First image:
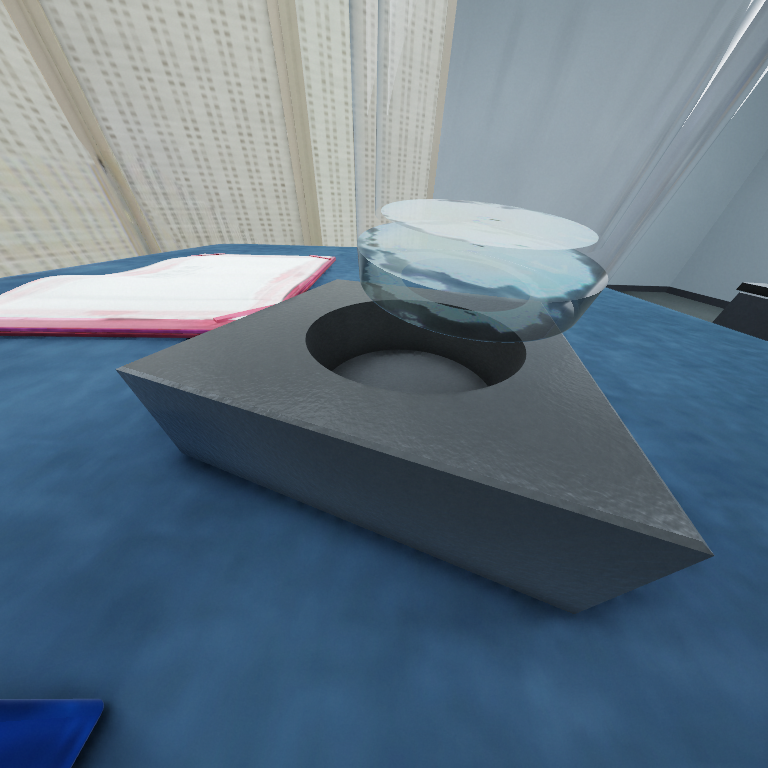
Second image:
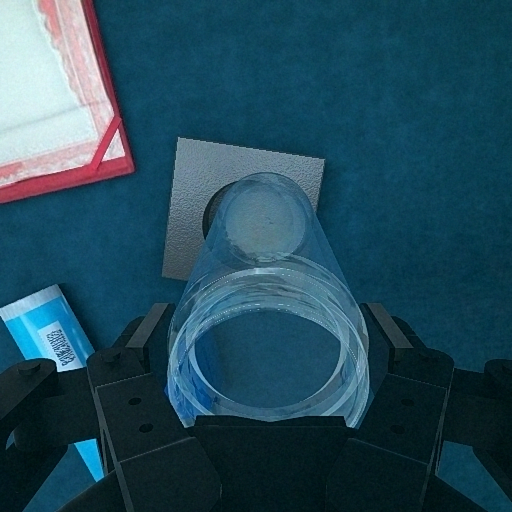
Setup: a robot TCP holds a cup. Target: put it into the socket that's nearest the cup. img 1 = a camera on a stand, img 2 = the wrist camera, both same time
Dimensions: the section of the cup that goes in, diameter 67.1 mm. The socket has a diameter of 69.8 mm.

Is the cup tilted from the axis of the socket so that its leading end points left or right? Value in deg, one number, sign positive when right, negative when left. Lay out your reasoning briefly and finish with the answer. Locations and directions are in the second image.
Leading end at (265, 218)
50 mm back along its center line: (266, 240)
If it were straight, that would be at (260, 226)
The difference has a component of 5.4 px right
At about 1.66 px/mm, that's 5.4 / 1.66 = 3.3 mm
Its rear end leans asin(3.3 / 50) = 4° that way, so its leading end points left
Answer: -4

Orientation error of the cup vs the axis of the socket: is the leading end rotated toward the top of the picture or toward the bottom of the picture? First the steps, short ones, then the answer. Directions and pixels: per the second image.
Leading end at (265, 218)
50 mm back along its center line: (266, 240)
If it were straight, that would be at (260, 226)
The difference has a component of 13.8 px toward the bottom of the picture
At about 1.65 px/mm, that's 13.8 / 1.65 = 8.4 mm
Its rear end leans asin(8.4 / 50) = 10° that way, so its leading end points toward the top of the picture
Answer: Up

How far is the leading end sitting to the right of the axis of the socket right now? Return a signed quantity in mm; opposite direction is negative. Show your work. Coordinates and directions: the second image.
Leading end at (265, 218), socket at (247, 226)
Gap along the axis ≈ 14.3 mm
Pushed straight in, it lands at (266, 216)
Its miss has a component of 18.7 px right
Scale that way ≈ 1.32 px/mm
Offset = 18.7 / 1.32 = 14.2 mm
Answer: +14.2

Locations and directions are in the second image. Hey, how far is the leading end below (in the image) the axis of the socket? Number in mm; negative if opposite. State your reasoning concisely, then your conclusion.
Leading end at (265, 218), socket at (247, 226)
Gap along the axis ≈ 14.3 mm
Pushed straight in, it lands at (266, 216)
Its miss has a component of 10.6 px toward the top of the picture
Scale that way ≈ 1.32 px/mm
Offset = 10.6 / 1.32 = 8.0 mm
Answer: -8.0
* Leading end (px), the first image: (462, 282)
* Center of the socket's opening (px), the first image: (412, 329)
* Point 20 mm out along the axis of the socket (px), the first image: (418, 264)
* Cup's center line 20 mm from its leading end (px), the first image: (485, 204)
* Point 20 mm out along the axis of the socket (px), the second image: (245, 230)
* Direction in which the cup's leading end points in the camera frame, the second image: [0.01, -0.35, 0.94]
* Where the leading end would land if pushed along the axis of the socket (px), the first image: (453, 324)

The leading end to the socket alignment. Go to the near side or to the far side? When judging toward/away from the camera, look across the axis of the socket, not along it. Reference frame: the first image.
Near side
